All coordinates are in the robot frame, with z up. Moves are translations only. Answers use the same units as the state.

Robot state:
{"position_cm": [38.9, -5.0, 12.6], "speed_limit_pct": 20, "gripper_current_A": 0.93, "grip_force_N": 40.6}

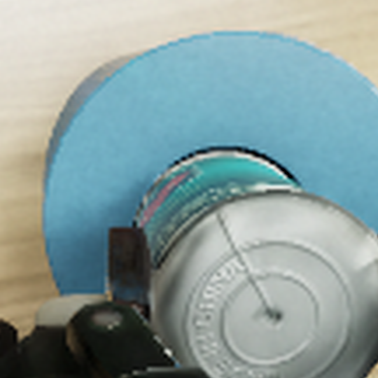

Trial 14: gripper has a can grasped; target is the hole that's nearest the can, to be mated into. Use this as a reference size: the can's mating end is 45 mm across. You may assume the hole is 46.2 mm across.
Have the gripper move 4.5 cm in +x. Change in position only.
[4.5, 0.0, 0.0]
